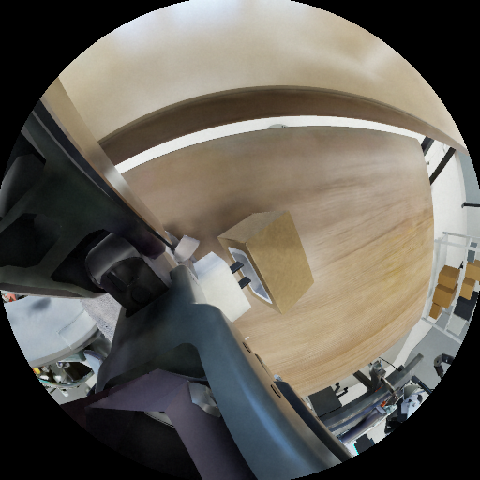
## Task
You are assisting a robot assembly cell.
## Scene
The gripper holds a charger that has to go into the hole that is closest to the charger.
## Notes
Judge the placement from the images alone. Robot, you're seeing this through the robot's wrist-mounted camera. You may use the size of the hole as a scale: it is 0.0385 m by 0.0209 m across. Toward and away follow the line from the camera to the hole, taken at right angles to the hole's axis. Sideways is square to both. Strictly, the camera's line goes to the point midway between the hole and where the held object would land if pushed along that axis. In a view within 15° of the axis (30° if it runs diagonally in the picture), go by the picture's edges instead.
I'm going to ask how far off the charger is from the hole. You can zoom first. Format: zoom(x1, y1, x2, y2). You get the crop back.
zoom(180, 200, 310, 330)
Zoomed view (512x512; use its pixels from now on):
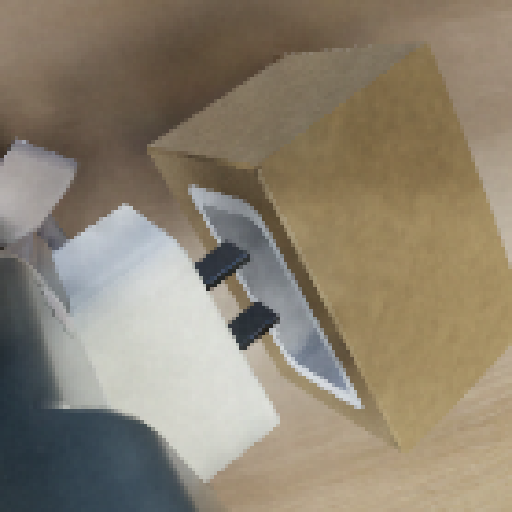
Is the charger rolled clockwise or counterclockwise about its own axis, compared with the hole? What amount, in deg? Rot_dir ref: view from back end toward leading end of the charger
Clockwise, 9.3°
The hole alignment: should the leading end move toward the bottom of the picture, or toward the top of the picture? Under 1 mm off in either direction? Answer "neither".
Down
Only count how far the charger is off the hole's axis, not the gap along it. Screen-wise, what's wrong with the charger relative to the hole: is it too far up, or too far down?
It's too far up on the screen.
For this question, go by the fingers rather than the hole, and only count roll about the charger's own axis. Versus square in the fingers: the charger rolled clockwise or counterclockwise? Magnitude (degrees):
Clockwise, 15.3°
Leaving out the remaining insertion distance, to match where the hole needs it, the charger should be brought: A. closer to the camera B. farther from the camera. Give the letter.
B
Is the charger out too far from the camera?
No
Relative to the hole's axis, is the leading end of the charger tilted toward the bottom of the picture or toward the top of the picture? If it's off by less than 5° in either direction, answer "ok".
ok
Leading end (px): (255, 280)
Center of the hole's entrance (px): (276, 300)
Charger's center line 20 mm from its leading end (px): (146, 363)
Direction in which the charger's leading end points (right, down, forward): [0.77, -0.54, 0.34]
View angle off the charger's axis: 74.8°
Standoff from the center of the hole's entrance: 5 mm
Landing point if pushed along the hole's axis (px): (280, 260)
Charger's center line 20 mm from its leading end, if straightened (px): (147, 364)
